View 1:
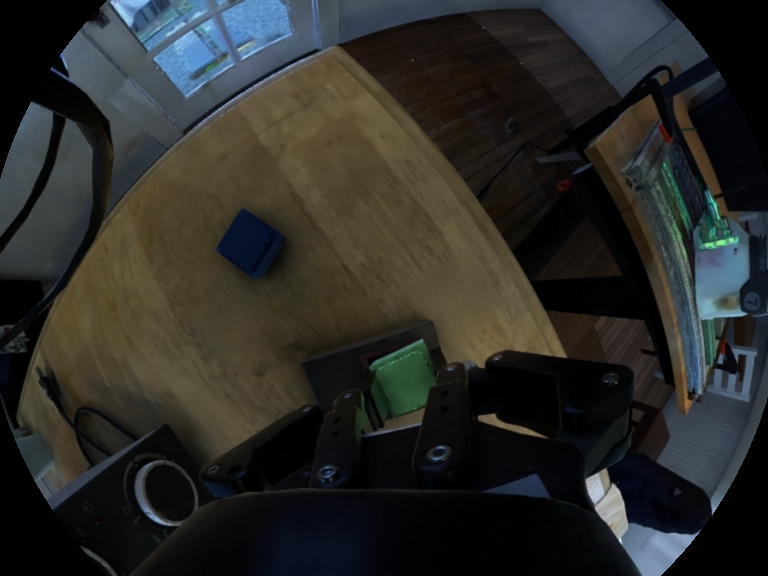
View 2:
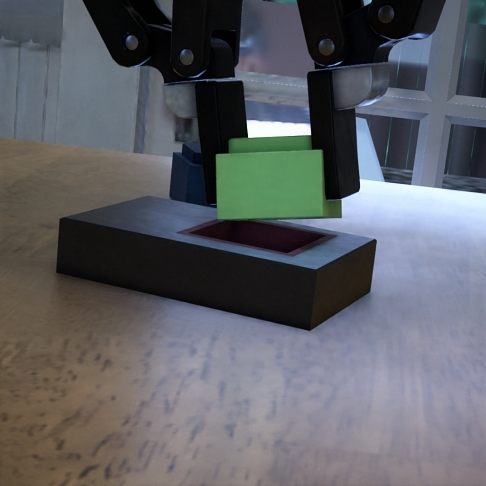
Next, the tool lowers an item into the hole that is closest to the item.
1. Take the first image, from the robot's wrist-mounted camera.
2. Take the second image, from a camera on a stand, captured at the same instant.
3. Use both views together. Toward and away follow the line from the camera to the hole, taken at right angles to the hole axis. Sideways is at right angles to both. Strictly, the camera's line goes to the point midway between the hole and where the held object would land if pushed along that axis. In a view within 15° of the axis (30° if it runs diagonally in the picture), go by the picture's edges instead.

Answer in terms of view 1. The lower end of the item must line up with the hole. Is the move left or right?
Left

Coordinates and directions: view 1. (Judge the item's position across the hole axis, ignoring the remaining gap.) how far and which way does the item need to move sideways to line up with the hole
7 mm left

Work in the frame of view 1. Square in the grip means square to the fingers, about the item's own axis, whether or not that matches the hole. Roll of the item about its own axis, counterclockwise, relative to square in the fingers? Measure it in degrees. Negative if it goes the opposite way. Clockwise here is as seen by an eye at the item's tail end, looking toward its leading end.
+8.8

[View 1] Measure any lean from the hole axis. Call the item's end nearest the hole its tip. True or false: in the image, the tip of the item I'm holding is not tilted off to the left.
True

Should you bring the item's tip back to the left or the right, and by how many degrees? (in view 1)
The left, 9.6°

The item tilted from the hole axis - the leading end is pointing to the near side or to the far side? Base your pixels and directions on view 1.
Far side

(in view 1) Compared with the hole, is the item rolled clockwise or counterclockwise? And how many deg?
9.1° counterclockwise
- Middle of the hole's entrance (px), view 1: [398, 375]
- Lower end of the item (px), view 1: [409, 373]
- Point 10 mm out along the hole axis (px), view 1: [401, 380]
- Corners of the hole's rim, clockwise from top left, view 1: [364, 359], [416, 342], [429, 389], [380, 405]
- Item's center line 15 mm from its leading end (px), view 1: [408, 379]
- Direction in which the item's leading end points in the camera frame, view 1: [0.14, 0.09, 0.99]
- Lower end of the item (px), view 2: [281, 219]
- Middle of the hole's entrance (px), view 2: [258, 234]
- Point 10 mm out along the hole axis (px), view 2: [262, 202]
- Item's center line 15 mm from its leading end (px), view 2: [280, 169]
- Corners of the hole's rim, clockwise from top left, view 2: [187, 233], [233, 217], [326, 235], [287, 253]
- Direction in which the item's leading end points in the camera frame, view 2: [0.02, 1.00, 0.00]
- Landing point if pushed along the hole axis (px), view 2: [279, 237]
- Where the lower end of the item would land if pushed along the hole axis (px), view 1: [408, 370]

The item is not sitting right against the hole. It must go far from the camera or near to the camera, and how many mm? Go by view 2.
Far from the camera, by 2 mm.

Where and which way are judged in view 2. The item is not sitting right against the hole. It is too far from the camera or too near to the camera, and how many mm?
Too near to the camera, by 2 mm.

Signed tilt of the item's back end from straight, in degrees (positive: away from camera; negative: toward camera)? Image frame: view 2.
+12.7°

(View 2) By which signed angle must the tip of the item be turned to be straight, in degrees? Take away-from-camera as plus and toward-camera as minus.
+12.7°
